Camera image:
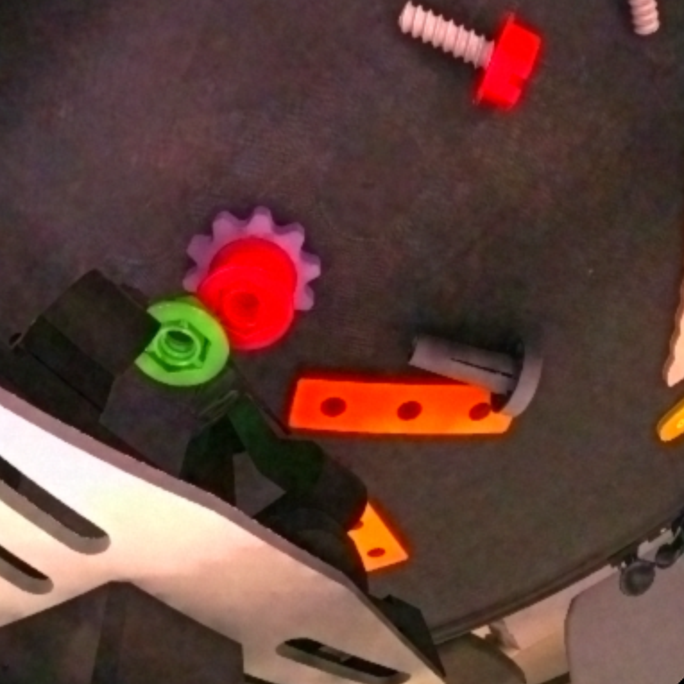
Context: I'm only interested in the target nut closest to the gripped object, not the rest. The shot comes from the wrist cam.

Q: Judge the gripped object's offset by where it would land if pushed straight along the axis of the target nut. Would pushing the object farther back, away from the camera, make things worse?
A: Yes
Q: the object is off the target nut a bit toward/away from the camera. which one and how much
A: away, 12 mm
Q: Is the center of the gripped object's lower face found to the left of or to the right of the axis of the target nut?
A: Left
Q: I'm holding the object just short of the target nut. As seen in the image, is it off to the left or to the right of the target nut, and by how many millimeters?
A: To the left, 18 mm
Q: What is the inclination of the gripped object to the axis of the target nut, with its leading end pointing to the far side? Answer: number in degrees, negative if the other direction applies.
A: 1
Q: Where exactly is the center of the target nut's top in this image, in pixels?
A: [243, 309]
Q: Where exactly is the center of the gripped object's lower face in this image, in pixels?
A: [183, 326]
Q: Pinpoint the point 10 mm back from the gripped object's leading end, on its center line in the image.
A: [177, 342]
